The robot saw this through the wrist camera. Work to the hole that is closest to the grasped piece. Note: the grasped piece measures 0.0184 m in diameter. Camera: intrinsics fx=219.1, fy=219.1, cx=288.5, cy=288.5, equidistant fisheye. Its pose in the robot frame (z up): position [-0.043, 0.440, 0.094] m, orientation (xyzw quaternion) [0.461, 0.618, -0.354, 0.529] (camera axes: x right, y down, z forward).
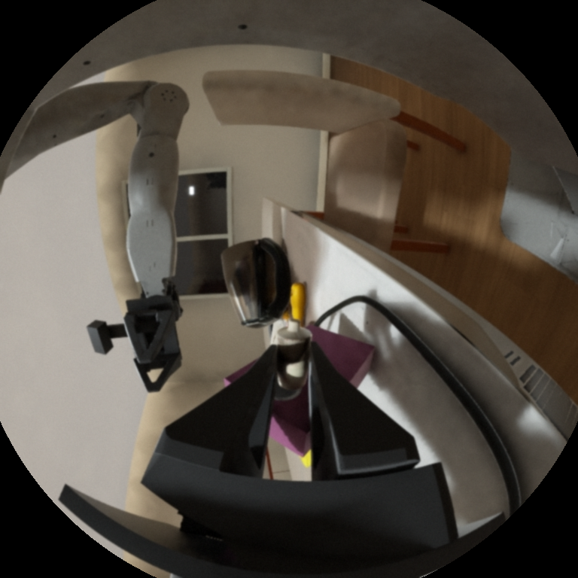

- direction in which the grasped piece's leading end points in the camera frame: [-0.03, 0.98, 0.22]
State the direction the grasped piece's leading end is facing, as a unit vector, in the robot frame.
[0.99, 0.11, 0.04]
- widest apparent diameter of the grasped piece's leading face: 28 px
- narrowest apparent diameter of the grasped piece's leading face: 16 px
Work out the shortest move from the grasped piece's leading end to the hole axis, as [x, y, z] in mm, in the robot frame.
[0.0, -1.5, 5.4]
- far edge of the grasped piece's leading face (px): [291, 374]
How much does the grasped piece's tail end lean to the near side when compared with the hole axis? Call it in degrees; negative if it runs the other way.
-6.6
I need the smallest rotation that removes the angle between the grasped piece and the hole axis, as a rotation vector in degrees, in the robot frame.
[0, 2, -6]
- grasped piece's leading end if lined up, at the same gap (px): [282, 381]
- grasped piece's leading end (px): [291, 382]
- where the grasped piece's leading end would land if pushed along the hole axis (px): [291, 386]
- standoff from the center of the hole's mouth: 3.5 mm
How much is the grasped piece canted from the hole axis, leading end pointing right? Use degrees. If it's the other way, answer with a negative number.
-1.0
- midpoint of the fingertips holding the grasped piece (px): [293, 351]
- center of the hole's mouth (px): [282, 386]
